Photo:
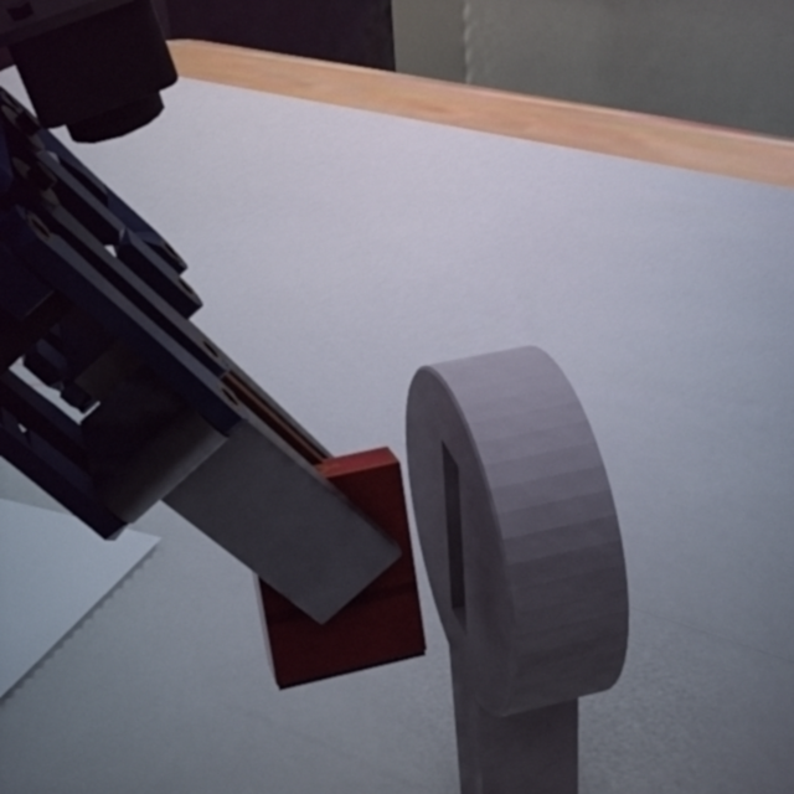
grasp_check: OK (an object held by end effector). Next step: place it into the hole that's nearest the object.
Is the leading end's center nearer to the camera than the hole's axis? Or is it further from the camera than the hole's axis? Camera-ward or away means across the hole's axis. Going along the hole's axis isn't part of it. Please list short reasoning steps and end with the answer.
Leading end at (408, 551), hole at (454, 540)
Gap along the axis ≈ 12.5 mm
Pushed straight in, it lands at (466, 538)
Its miss has a component of 11.9 px nearer to the camera
Scale that way ≈ 1.08 px/mm
Offset = 11.9 / 1.08 = 11.0 mm
So: Nearer
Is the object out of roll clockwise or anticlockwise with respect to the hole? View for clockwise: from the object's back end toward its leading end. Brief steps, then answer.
Across its leading end, its midline runs from (394, 453) to (421, 645)
Matched to the hole, that would run from (400, 462) to (415, 634)
So it's rolled about 12° anticlockwise
So: Anticlockwise
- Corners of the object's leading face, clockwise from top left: (388, 445), (400, 461), (428, 655), (415, 635)
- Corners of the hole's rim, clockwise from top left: (441, 438), (458, 466), (467, 639), (451, 608)
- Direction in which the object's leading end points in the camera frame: [0.96, -0.20, 0.20]
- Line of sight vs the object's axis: 79°
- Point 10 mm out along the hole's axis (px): (409, 550)
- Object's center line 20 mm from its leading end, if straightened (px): (313, 571)
